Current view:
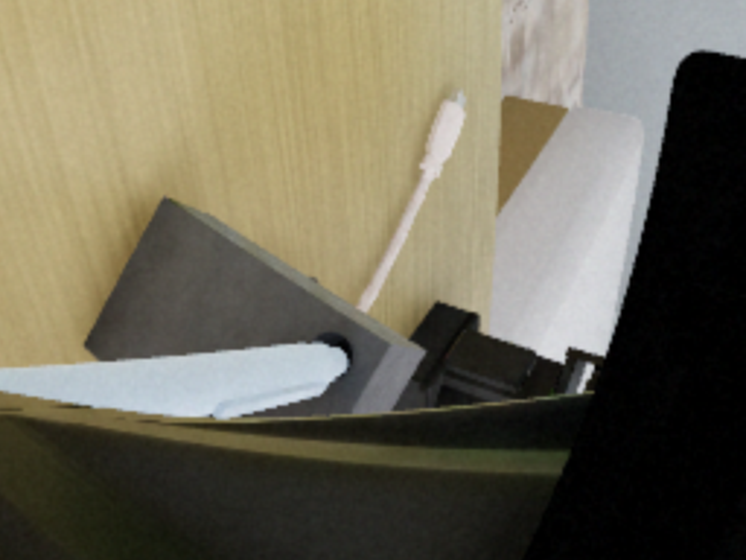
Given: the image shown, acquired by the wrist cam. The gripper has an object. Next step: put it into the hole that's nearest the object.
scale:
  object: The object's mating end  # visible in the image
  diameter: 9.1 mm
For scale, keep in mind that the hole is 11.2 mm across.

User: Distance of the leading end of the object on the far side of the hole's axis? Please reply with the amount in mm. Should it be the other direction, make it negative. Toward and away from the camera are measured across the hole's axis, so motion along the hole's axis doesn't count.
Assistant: -2
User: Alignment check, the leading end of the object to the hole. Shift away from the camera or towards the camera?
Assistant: away
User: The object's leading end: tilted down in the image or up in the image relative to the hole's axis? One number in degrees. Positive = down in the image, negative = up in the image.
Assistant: -7
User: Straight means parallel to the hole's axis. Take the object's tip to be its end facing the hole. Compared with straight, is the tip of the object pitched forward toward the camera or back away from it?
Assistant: The tip is pitched back away from the camera.
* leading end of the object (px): (334, 361)
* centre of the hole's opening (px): (329, 356)
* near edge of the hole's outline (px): (352, 359)
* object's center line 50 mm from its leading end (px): (208, 383)
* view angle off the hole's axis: 25°
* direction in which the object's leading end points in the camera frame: [0.44, 0.19, 0.88]
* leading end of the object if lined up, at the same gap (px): (326, 356)
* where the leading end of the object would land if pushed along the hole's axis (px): (337, 361)
